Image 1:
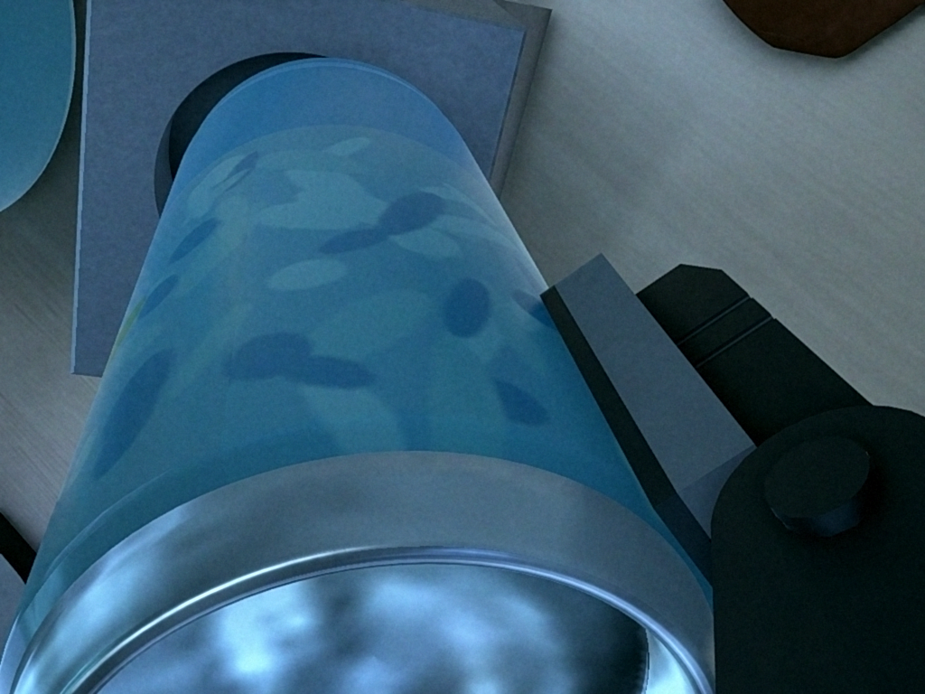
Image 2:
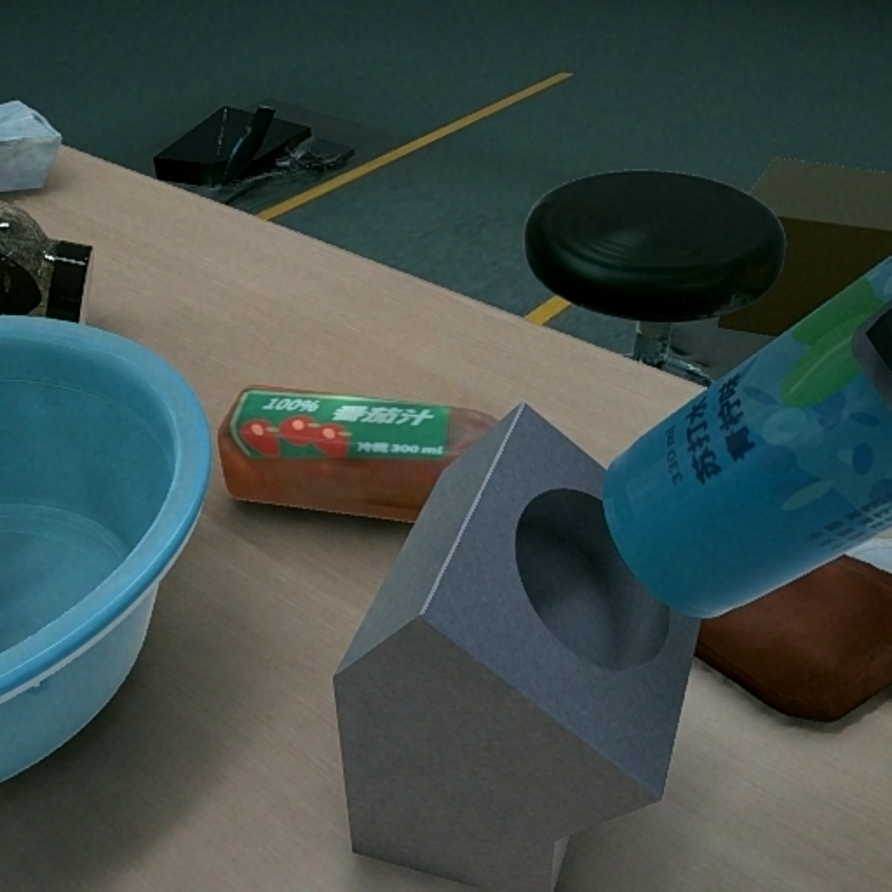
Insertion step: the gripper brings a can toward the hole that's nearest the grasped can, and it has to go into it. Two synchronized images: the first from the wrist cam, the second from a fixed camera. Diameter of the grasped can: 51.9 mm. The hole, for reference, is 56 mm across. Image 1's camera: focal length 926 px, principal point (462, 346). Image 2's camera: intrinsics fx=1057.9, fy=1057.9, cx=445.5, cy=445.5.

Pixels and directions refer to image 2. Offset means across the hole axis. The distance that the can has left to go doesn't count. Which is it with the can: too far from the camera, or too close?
Too far from the camera, 8.9 mm.

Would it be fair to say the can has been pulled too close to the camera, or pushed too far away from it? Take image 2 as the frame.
pushed

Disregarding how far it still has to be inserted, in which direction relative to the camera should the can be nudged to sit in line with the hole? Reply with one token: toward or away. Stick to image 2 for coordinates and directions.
toward
